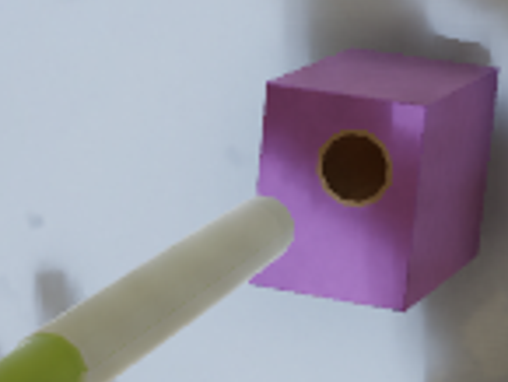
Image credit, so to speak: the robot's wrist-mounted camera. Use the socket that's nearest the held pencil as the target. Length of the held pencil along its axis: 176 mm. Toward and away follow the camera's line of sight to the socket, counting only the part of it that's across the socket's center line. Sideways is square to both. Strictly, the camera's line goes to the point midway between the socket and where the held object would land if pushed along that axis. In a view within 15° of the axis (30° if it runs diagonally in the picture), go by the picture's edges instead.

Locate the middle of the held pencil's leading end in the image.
[267, 224]

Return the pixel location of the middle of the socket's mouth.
[354, 168]

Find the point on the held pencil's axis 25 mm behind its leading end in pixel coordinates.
[192, 275]

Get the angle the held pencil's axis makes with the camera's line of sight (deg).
22

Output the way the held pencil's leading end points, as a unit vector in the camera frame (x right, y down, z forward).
[0.36, -0.26, 0.90]

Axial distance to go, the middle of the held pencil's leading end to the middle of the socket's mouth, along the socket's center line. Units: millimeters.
46.7 mm

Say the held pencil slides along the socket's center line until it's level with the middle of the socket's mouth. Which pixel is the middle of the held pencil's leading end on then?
[388, 156]

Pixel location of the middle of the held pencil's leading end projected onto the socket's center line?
[229, 236]

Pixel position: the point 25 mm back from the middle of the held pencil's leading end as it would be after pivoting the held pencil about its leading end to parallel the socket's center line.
[186, 270]

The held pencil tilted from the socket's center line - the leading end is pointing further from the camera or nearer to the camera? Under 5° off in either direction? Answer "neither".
neither

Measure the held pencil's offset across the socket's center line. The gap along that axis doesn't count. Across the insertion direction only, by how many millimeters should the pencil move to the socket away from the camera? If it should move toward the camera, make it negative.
+4.9 mm

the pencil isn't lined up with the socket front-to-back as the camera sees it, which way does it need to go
back, away from the camera

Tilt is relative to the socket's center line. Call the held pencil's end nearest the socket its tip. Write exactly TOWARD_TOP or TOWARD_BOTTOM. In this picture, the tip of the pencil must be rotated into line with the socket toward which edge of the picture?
TOWARD_BOTTOM
